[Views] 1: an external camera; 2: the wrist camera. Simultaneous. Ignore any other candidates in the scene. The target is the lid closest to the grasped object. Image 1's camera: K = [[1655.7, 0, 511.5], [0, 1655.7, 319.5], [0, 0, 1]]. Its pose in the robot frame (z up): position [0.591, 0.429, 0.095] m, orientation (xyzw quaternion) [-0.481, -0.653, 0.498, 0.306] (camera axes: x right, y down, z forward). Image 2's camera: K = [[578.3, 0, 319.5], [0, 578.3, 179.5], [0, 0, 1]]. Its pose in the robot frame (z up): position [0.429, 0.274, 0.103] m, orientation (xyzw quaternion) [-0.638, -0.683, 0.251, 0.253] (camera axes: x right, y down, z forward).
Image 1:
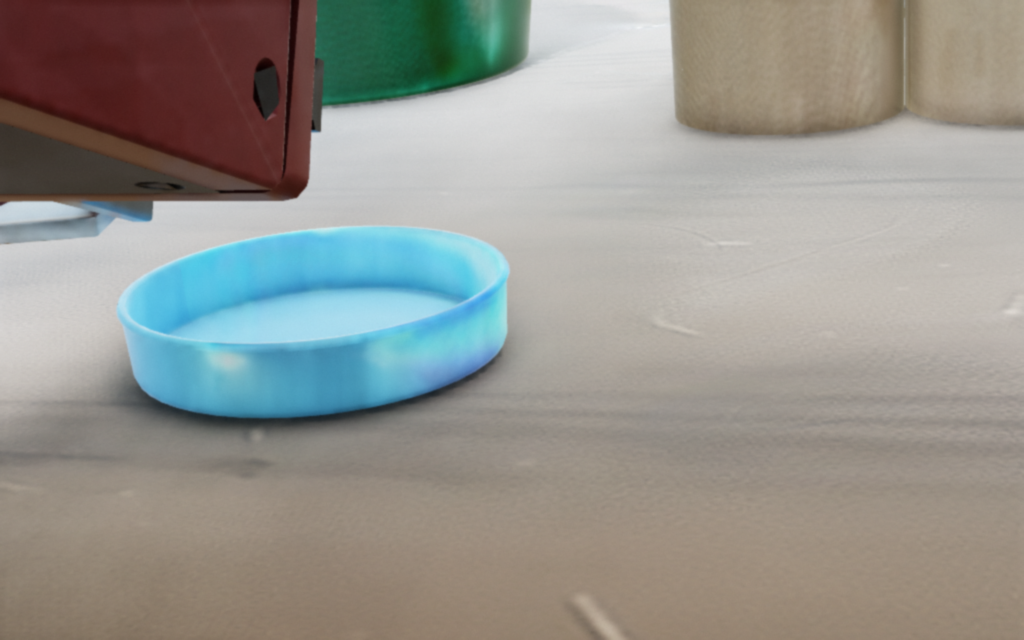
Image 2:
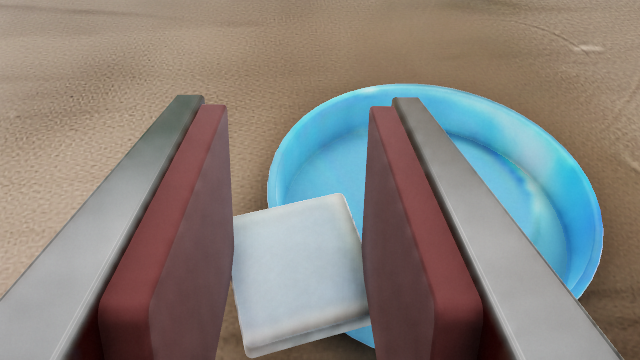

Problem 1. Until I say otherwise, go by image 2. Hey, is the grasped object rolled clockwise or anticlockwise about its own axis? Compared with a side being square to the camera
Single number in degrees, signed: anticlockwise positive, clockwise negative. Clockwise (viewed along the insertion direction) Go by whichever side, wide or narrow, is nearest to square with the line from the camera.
13.5

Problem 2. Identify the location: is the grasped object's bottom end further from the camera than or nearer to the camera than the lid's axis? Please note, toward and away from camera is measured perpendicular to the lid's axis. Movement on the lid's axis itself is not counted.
nearer

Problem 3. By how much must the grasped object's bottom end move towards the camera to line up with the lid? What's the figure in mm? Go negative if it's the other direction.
-38

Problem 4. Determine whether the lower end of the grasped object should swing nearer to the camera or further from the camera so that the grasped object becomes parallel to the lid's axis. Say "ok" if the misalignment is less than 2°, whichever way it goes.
ok

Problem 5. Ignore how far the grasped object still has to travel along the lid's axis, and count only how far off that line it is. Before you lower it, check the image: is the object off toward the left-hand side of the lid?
Yes

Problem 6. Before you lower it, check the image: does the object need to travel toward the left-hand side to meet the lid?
No

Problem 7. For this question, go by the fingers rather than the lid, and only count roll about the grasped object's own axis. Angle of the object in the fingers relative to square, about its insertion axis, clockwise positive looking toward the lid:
-14.4°

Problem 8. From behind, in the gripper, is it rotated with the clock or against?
against

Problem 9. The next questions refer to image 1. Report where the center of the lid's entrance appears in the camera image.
(314, 278)

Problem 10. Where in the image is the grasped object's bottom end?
(55, 223)

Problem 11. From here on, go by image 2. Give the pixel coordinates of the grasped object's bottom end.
(299, 273)

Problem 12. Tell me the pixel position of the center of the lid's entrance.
(432, 186)

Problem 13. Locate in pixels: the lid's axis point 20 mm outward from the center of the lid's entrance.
(450, 113)

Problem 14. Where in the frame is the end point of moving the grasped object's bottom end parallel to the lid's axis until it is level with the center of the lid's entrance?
(299, 336)

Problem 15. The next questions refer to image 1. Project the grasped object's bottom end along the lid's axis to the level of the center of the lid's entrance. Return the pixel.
(76, 340)
